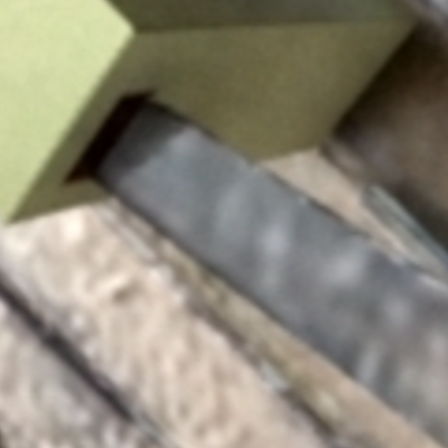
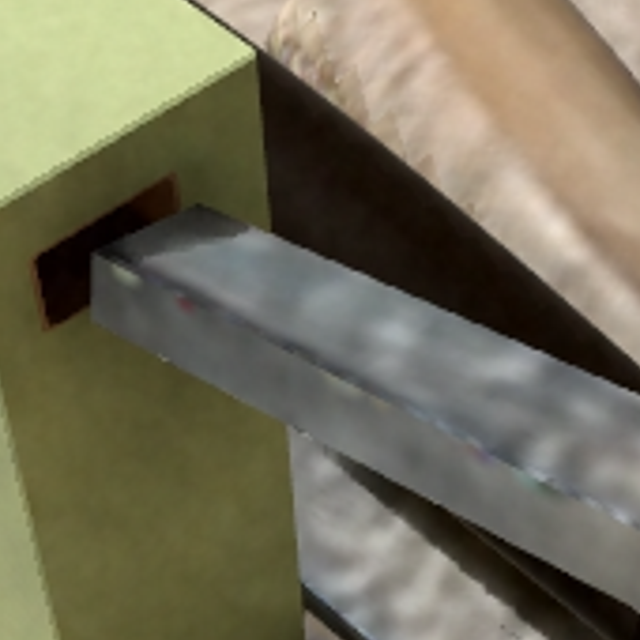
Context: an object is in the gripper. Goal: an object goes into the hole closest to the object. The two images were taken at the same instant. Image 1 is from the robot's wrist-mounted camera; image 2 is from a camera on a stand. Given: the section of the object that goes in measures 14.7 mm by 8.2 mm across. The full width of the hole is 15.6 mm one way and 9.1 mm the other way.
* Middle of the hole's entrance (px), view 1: (109, 137)
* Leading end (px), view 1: (127, 139)
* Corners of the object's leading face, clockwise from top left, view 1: (139, 91), (165, 101), (116, 185), (88, 179)
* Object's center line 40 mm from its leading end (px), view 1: (358, 300)
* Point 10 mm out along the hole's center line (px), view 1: (156, 187)
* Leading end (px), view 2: (139, 259)
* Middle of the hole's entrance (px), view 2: (109, 252)
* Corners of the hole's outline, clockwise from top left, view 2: (34, 258), (171, 175), (180, 248), (48, 330)
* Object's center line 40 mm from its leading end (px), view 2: (503, 435)
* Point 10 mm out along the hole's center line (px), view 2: (178, 309)
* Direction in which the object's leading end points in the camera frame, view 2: [-0.81, -0.43, 0.41]
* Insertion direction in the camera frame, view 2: [-0.67, -0.57, 0.47]
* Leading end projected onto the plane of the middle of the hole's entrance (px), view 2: (124, 246)
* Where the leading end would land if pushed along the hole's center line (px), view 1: (116, 128)
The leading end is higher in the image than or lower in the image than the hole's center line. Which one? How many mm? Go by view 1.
Higher, 2 mm
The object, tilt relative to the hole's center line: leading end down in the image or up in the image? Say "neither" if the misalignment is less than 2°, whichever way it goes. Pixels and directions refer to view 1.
Down
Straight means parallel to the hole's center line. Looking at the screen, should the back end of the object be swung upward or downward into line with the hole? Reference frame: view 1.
downward
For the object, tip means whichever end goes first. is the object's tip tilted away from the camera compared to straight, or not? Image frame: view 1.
yes
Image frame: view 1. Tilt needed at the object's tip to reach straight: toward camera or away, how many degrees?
Toward, 7°
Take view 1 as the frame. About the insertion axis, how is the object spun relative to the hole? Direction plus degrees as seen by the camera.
CW 14°
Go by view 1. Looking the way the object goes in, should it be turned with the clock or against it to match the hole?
Against it
